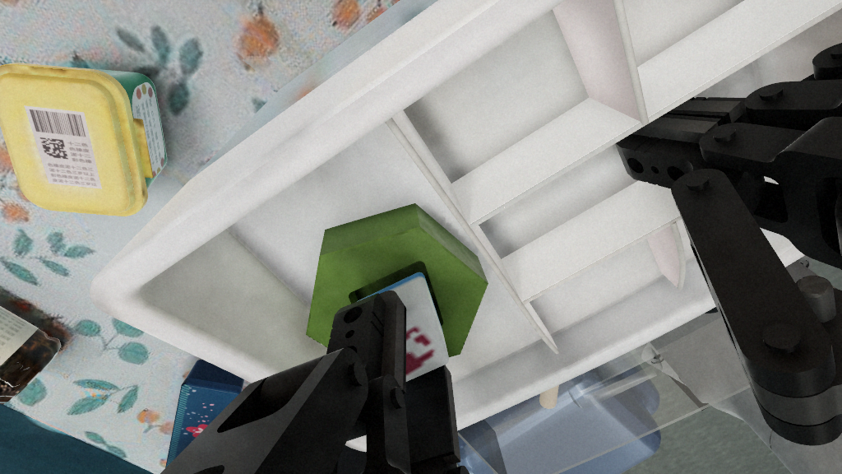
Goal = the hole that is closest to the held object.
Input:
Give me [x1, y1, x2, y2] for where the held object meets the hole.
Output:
[290, 200, 470, 380]
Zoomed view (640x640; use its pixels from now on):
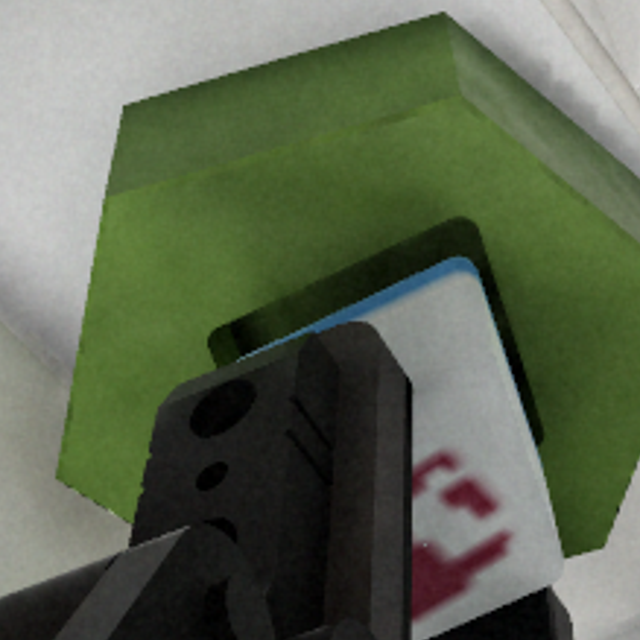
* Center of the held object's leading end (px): (379, 415)
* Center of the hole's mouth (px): (376, 392)
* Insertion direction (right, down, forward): [-0.10, -0.49, 0.87]
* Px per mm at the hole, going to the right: 9.2
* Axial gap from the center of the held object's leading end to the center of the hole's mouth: 1 mm
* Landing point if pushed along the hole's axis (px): (379, 406)

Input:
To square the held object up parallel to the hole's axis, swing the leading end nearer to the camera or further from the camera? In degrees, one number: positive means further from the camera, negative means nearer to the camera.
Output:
-1

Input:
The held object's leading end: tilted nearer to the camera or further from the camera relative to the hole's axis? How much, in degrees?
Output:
1° further

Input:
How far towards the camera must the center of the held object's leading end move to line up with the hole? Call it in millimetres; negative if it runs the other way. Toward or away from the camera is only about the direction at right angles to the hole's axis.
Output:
2
